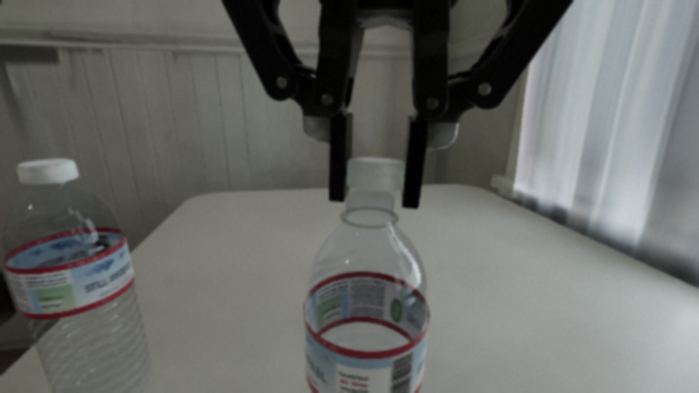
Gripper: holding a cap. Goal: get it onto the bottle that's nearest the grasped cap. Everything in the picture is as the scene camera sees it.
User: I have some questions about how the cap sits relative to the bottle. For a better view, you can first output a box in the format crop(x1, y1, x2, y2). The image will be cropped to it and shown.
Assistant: crop(300, 140, 440, 280)
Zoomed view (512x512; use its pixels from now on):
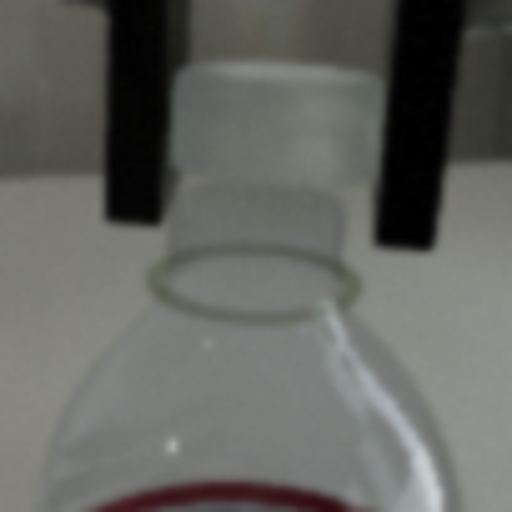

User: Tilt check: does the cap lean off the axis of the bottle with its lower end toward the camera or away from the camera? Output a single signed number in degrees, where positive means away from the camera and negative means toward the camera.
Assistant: -4

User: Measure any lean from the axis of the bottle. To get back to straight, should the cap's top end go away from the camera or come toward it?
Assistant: Toward

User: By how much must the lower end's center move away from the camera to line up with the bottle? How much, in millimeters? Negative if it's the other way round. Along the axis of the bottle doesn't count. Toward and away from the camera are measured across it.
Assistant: -2.6

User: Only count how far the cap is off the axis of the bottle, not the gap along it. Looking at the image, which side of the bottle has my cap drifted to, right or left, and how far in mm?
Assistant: Right, 2.2 mm

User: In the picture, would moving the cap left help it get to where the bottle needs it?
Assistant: Yes

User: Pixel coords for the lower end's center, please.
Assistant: (275, 164)

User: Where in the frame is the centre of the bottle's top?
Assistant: (256, 203)

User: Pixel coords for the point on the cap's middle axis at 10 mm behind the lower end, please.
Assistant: (280, 86)

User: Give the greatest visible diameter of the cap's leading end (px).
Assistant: 223 px

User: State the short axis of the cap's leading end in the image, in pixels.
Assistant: 41 px

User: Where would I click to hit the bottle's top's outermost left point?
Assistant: (167, 200)

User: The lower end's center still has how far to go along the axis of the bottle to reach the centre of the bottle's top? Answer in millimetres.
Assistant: 4.5 mm

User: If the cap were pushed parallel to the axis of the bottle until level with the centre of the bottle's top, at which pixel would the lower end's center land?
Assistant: (274, 198)

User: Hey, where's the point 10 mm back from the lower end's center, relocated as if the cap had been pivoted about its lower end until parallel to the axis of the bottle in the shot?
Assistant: (278, 87)
